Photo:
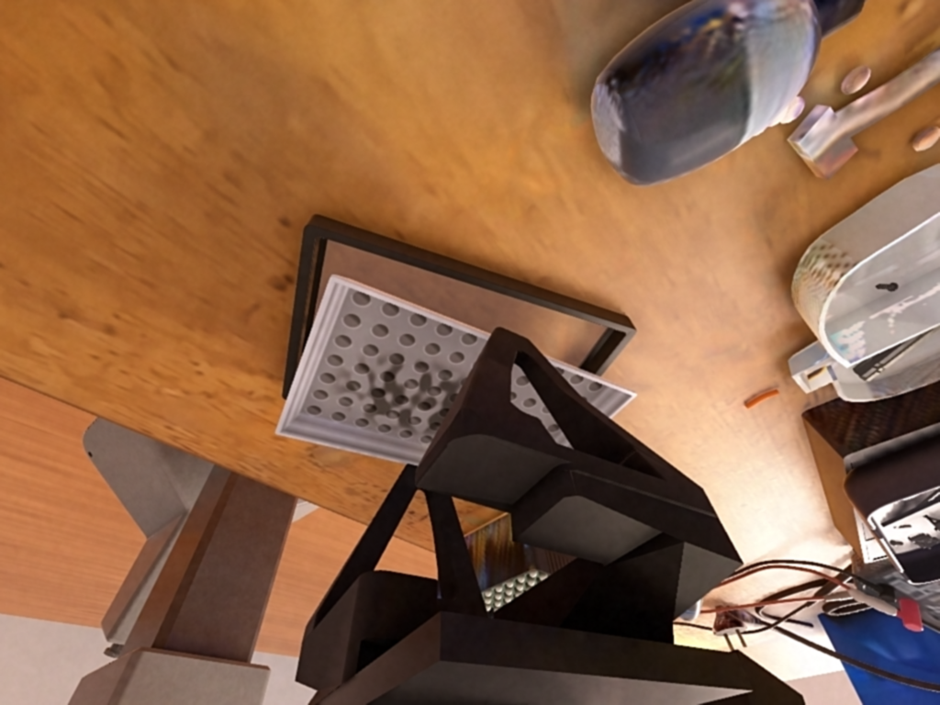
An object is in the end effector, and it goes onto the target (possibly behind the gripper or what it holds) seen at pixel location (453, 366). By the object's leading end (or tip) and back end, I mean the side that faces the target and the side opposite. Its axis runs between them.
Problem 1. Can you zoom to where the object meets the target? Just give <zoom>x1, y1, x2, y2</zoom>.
<zoom>180, 0, 760, 580</zoom>
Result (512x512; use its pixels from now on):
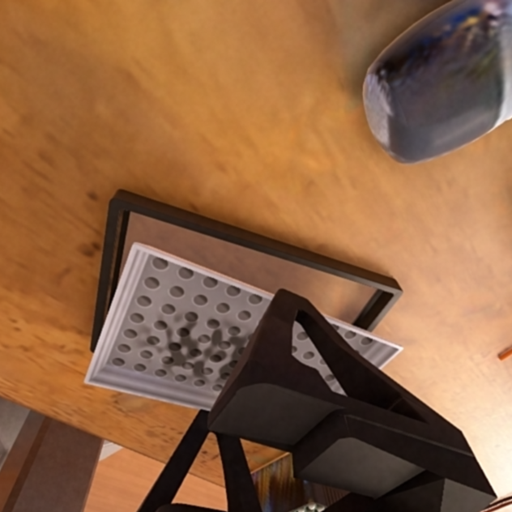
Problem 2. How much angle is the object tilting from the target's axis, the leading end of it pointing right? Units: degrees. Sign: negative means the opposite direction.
-1
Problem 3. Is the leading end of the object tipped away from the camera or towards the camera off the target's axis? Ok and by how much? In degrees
0°
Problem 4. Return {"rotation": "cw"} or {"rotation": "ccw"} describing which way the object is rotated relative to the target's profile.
{"rotation": "cw"}
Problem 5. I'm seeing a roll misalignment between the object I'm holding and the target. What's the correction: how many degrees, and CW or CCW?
7° CCW
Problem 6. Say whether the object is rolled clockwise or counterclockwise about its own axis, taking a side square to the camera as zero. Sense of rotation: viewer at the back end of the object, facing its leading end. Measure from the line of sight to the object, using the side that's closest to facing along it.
Clockwise
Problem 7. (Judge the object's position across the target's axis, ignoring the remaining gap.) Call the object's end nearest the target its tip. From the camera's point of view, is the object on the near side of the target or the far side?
The far side.
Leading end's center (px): [243, 349]
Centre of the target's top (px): [241, 323]
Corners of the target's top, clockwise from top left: [108, 195], [406, 291], [318, 398], [88, 352]
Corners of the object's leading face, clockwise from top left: [146, 242], [384, 335], [303, 414], [100, 362]
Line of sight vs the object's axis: 47°
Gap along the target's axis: 12 mm
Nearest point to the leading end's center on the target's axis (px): [241, 339]
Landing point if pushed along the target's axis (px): [242, 332]
